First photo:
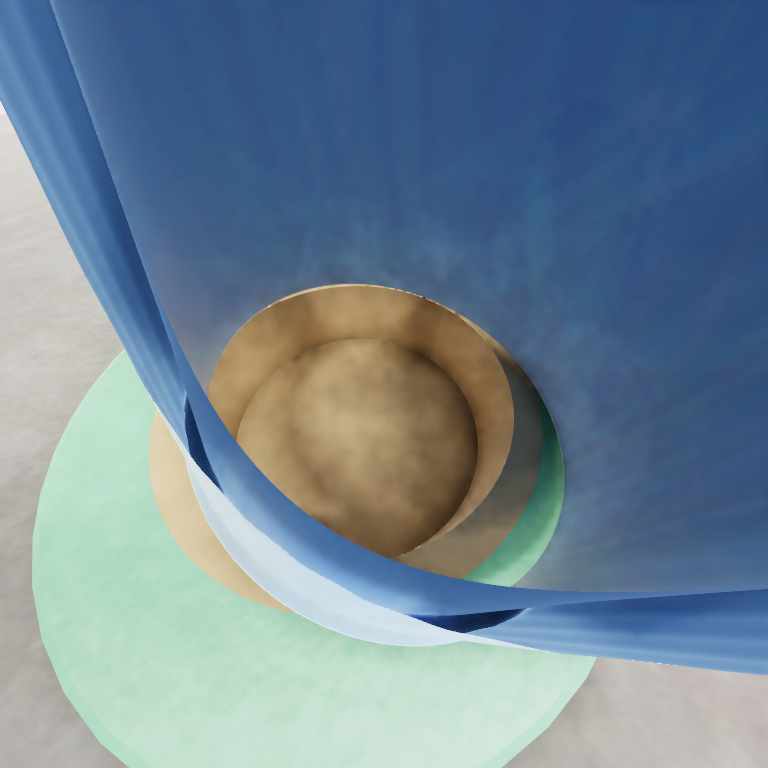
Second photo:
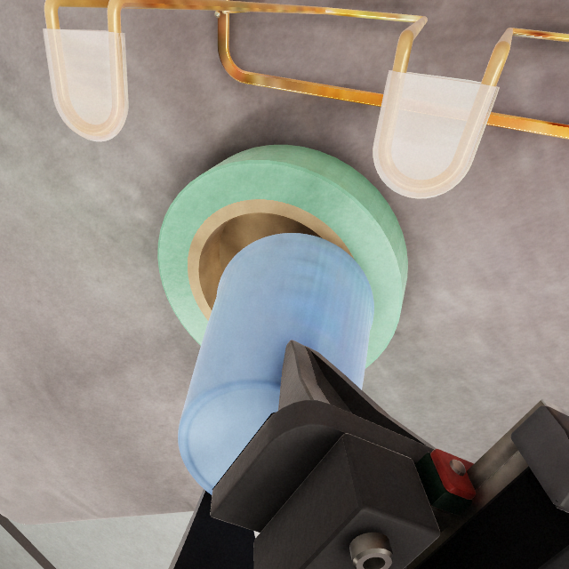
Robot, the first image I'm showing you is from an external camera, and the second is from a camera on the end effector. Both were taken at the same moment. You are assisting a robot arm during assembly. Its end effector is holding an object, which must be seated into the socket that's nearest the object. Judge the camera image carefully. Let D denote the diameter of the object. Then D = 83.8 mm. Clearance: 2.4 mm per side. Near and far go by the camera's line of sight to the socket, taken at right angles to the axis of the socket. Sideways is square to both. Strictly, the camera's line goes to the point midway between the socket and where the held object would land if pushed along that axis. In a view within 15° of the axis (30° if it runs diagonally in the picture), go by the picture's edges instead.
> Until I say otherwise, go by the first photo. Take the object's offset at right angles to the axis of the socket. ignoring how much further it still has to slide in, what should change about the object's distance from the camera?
make it farther
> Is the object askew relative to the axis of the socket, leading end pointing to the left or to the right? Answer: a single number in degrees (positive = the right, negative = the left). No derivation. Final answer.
-13
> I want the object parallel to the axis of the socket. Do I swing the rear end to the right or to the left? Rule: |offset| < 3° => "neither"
left
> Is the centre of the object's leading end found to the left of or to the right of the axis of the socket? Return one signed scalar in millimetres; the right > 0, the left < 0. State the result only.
13.2
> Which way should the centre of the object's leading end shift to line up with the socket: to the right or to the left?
left
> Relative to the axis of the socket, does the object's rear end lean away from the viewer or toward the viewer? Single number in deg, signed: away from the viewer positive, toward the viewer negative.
1
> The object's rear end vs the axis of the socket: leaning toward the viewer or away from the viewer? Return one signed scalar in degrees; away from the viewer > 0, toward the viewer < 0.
1
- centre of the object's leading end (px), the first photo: (406, 387)
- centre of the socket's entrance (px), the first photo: (355, 375)
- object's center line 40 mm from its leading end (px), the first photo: (527, 177)
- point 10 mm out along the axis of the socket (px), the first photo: (353, 351)
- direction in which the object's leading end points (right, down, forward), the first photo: [-0.26, 0.58, 0.77]
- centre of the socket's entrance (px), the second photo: (270, 288)
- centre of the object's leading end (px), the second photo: (294, 308)
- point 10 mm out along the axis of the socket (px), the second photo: (264, 297)
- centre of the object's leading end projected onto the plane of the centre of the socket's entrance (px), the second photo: (299, 298)
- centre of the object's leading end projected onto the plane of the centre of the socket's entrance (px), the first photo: (402, 408)
